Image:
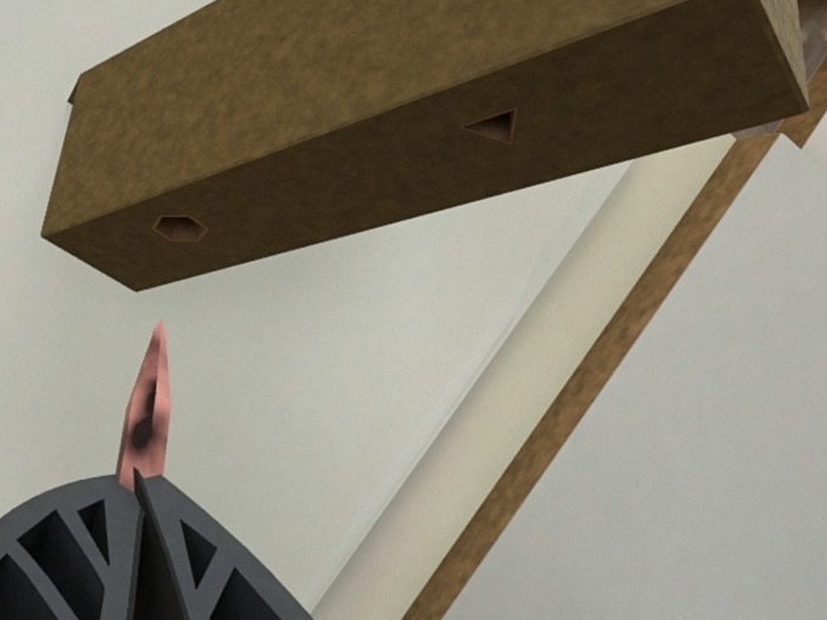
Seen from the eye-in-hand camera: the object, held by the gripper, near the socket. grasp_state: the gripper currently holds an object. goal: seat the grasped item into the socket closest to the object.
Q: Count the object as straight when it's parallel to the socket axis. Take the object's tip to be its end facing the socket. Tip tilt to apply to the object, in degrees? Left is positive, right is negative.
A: -2°
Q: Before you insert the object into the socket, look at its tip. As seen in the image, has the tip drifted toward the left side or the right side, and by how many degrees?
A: The left side, 2 degrees
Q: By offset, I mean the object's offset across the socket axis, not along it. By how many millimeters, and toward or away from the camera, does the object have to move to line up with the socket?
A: 2.1 mm away from the camera.
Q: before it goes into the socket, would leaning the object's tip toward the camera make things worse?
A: no
